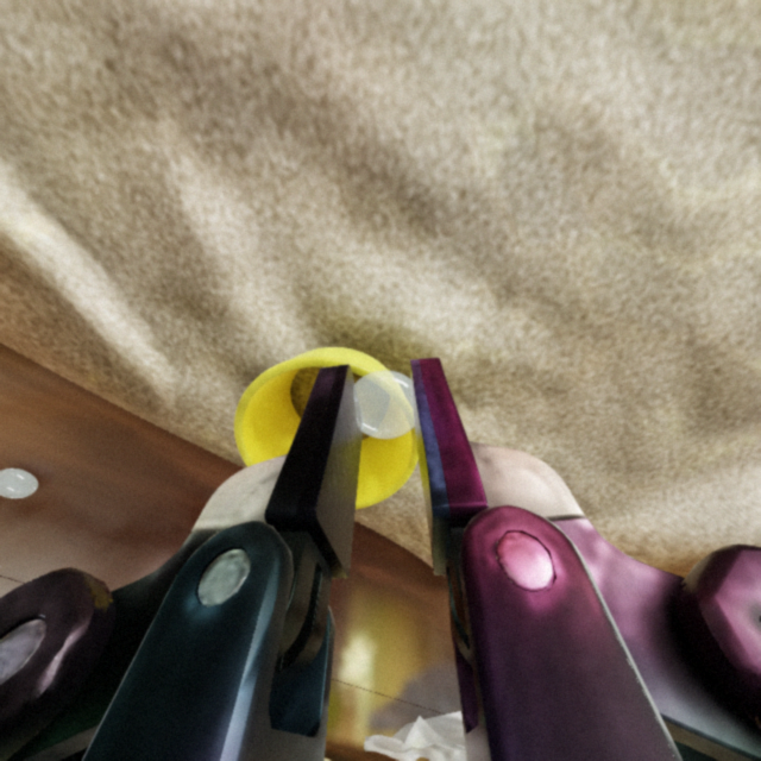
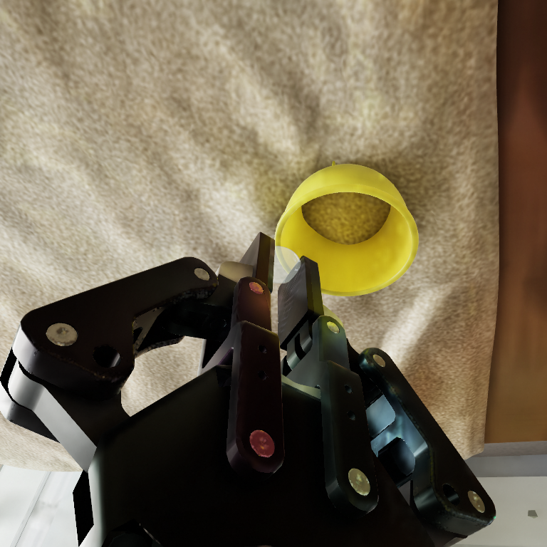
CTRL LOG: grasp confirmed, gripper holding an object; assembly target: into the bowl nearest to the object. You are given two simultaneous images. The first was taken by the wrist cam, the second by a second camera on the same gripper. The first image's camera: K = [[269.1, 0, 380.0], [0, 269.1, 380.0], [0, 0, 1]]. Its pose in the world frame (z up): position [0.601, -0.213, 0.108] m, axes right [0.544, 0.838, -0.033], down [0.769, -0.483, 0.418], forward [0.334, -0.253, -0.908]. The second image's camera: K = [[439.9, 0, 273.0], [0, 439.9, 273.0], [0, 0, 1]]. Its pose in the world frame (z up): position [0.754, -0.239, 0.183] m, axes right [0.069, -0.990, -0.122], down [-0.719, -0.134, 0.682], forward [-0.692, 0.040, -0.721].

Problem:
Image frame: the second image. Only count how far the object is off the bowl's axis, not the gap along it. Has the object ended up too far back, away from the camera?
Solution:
Yes
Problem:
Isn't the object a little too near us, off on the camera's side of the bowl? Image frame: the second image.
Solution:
No
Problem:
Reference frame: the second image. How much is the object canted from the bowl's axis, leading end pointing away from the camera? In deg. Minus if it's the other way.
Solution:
0.9
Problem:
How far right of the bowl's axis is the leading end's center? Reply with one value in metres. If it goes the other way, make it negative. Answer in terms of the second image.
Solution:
-0.0268
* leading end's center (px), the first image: (384, 399)
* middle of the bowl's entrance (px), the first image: (326, 446)
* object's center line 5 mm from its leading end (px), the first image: (384, 409)
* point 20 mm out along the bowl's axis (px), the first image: (309, 497)
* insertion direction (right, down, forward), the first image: [0.03, -0.42, 0.91]
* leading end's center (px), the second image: (279, 260)
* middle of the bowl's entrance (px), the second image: (344, 248)
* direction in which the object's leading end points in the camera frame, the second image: [0.12, -0.67, 0.73]
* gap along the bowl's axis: 0.0052 m
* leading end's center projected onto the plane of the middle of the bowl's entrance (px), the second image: (280, 252)
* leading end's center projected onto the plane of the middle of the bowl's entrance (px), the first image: (385, 390)
